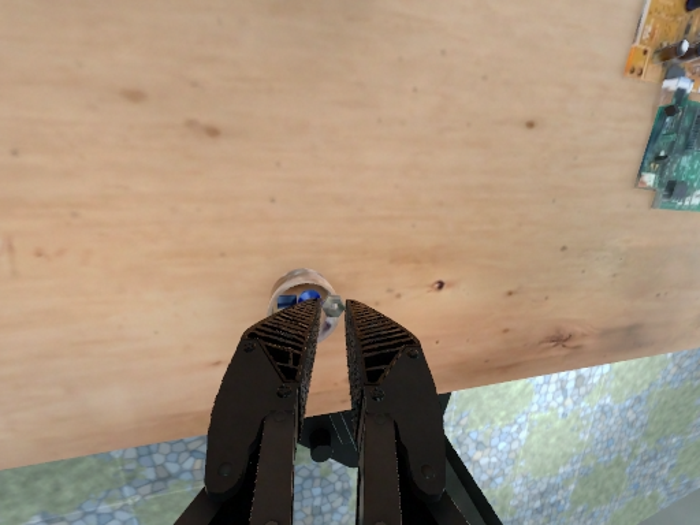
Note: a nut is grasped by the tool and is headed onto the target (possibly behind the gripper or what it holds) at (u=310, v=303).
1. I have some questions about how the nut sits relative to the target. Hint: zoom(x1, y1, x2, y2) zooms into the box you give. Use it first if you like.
zoom(250, 210, 390, 350)
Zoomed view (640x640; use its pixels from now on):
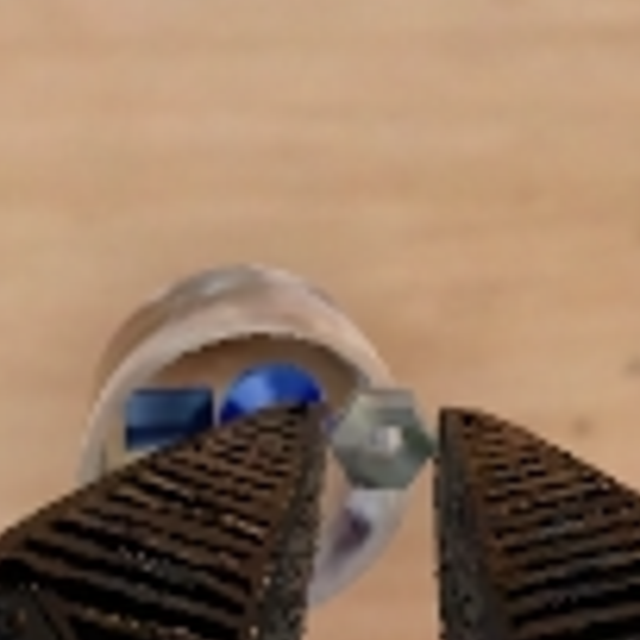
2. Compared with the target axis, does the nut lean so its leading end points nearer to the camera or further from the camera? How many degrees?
Unclear from this view: probably between 34° nearer and 5° further. I'd look again from closer, or from another side.
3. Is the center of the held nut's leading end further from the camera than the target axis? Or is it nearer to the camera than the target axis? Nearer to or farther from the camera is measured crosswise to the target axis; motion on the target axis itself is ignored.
nearer
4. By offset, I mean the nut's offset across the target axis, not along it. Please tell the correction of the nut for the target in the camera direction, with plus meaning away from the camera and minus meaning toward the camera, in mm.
+4.5 mm
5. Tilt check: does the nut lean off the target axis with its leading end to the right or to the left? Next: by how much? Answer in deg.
Can't tell exactly from this view: probably between 2° right and 40° right. A closer look or another angle would help.
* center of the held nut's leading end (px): [382, 428]
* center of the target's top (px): [275, 428]
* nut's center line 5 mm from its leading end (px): [382, 447]
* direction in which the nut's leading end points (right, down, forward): [-0.04, -0.31, 0.95]
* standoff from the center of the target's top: 20.4 mm
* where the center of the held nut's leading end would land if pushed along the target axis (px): [358, 370]
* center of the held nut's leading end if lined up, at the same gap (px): [289, 494]
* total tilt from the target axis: 11°
